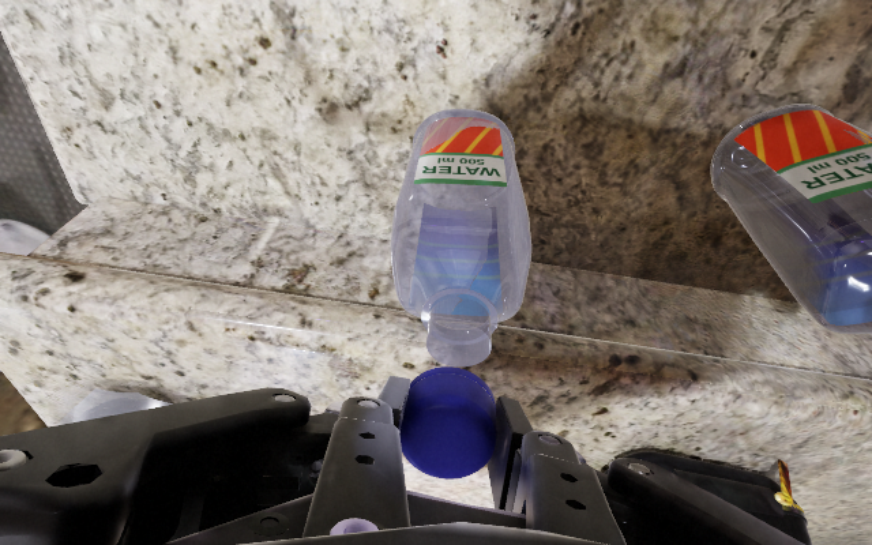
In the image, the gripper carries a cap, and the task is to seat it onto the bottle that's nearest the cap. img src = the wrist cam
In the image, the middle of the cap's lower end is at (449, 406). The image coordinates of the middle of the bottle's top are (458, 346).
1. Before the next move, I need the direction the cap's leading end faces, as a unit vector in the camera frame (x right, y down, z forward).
[0.09, -0.33, 0.94]
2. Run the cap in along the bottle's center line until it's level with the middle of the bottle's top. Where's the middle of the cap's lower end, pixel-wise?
(452, 341)
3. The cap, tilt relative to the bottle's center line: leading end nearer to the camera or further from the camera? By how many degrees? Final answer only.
21° further
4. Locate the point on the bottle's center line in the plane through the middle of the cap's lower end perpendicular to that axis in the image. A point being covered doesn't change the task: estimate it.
(456, 410)
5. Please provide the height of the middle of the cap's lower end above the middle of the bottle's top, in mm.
28.1
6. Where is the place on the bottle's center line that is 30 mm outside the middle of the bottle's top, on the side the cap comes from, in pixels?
(456, 415)
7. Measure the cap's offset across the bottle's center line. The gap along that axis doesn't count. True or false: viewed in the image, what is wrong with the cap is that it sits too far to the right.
False
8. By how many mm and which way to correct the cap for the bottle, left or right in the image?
2.5 mm right
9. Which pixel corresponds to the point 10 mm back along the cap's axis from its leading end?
(447, 425)
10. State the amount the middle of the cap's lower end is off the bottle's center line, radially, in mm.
3.5
